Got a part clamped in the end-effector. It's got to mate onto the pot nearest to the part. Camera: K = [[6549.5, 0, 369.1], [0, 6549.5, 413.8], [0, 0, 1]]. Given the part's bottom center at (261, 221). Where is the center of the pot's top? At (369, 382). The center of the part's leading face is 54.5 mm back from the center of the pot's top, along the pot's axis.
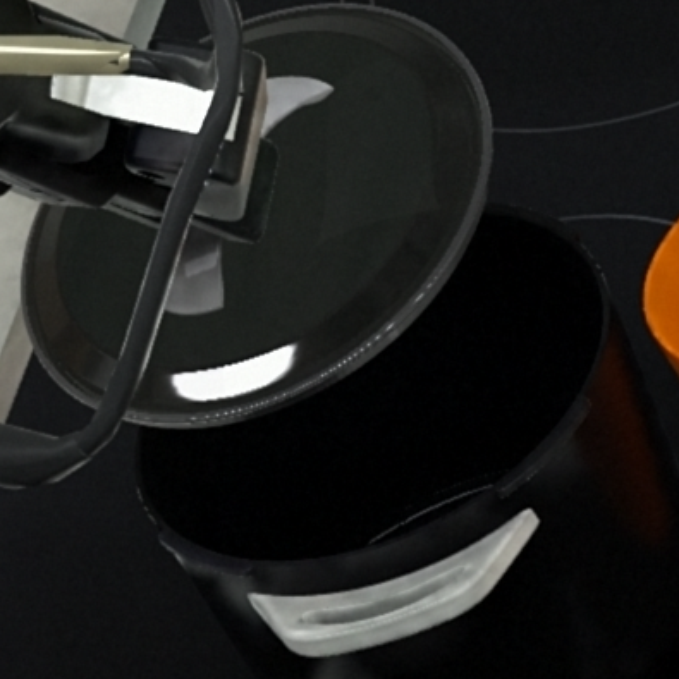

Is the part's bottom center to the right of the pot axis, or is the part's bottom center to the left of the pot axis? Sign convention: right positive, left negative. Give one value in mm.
-5
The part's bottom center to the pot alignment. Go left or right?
right
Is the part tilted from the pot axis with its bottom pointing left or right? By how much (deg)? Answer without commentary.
6 degrees right
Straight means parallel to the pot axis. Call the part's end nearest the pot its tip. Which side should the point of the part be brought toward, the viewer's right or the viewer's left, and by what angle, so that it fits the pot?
The viewer's left, 6°
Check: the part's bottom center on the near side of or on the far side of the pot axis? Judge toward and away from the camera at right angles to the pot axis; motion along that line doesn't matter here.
near side
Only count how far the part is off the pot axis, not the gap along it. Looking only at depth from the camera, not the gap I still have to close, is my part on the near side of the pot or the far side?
It's on the near side.
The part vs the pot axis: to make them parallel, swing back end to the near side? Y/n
no
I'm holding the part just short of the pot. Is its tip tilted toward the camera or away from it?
Away from the camera.
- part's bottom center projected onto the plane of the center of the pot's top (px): (355, 401)
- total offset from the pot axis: 6 mm
